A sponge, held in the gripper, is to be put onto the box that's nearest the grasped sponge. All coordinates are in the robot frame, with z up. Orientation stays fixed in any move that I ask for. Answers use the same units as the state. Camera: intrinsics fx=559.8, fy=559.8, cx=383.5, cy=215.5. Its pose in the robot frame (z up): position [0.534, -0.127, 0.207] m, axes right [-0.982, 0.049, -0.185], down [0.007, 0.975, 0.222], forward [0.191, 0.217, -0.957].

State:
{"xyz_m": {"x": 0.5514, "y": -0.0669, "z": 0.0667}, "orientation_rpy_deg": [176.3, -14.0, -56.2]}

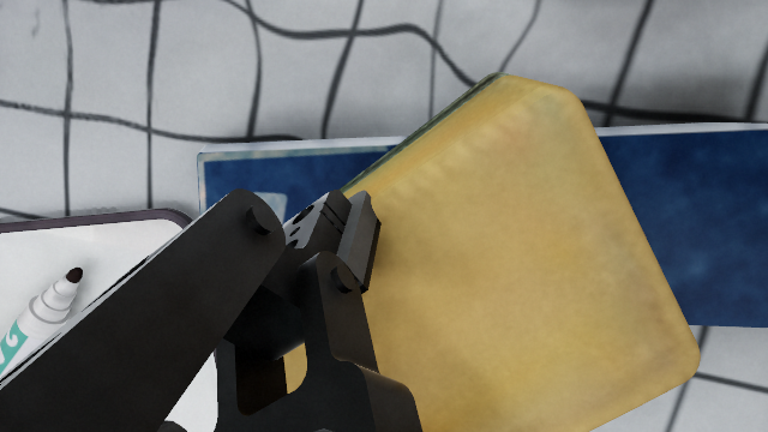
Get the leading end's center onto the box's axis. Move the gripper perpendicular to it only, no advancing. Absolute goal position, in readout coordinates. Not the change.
{"x": 0.5345, "y": -0.0789, "z": 0.0667}
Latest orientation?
[176.3, -14.0, -56.2]
